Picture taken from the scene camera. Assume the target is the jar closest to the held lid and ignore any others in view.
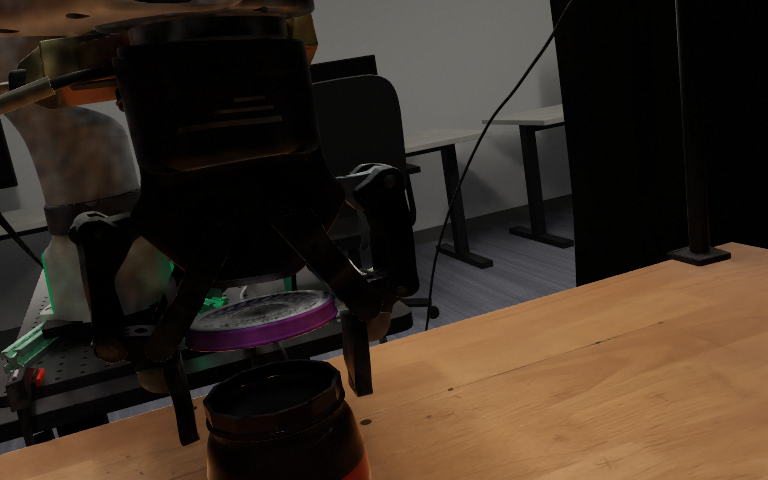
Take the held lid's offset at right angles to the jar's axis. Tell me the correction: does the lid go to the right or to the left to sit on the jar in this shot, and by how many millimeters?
To the left, 1.2 millimeters
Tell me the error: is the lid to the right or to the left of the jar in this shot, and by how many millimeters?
To the right, 1.2 millimeters
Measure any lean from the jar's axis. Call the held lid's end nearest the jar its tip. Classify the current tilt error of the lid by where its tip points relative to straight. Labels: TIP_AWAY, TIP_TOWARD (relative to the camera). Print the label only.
TIP_TOWARD
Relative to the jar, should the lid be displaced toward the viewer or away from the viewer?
Toward the viewer
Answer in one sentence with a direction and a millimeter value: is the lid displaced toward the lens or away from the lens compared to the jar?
It is displaced 5.3 mm away from the lens.
